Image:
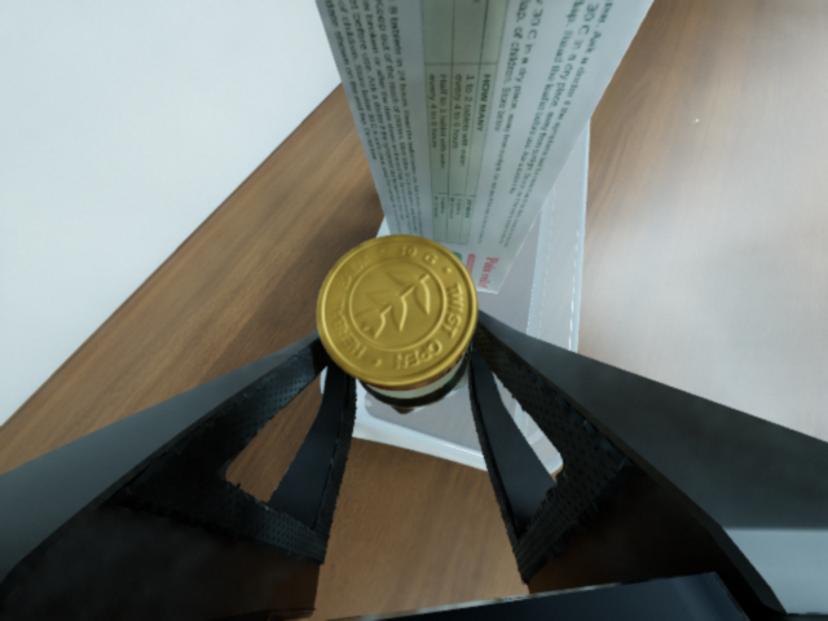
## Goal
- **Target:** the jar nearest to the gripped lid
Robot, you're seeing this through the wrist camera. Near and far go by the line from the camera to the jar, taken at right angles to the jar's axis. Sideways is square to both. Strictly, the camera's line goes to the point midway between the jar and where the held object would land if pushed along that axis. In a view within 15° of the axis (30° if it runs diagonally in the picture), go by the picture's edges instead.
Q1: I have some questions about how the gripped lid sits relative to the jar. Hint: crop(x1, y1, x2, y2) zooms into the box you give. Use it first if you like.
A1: crop(260, 200, 530, 470)
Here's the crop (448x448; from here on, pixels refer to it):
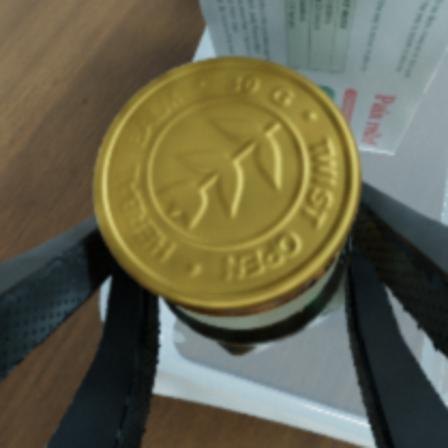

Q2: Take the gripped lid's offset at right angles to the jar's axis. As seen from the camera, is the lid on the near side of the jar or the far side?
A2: far

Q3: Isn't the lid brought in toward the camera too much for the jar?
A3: No

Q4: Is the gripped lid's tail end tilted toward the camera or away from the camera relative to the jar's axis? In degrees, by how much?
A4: Toward, 3.0 degrees

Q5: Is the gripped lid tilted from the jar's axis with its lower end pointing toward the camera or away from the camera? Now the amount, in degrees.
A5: Away, 3.0 degrees
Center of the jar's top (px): [241, 221]
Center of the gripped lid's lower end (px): [232, 190]
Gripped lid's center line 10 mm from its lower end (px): [224, 168]
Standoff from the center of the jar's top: 5 mm
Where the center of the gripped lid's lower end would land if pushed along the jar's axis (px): [236, 200]
